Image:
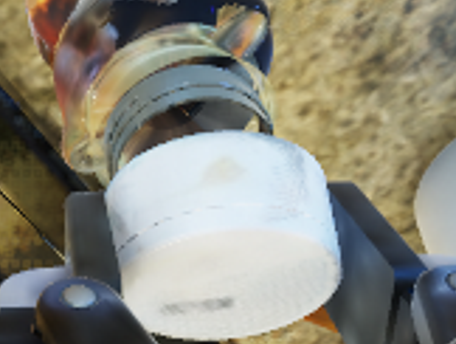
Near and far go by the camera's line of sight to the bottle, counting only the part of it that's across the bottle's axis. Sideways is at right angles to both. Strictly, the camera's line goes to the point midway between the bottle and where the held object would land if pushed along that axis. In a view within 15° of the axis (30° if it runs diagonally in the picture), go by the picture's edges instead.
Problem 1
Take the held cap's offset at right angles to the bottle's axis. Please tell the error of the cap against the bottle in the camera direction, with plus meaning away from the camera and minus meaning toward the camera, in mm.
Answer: -3 mm
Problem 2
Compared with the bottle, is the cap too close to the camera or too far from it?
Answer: Too close
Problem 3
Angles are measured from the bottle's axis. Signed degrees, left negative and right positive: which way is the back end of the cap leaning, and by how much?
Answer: -9.6°
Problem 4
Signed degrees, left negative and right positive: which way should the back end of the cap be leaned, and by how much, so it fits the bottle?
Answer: +9.6°
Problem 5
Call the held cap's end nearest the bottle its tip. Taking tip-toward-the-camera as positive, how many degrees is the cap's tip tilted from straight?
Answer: 13.4 degrees
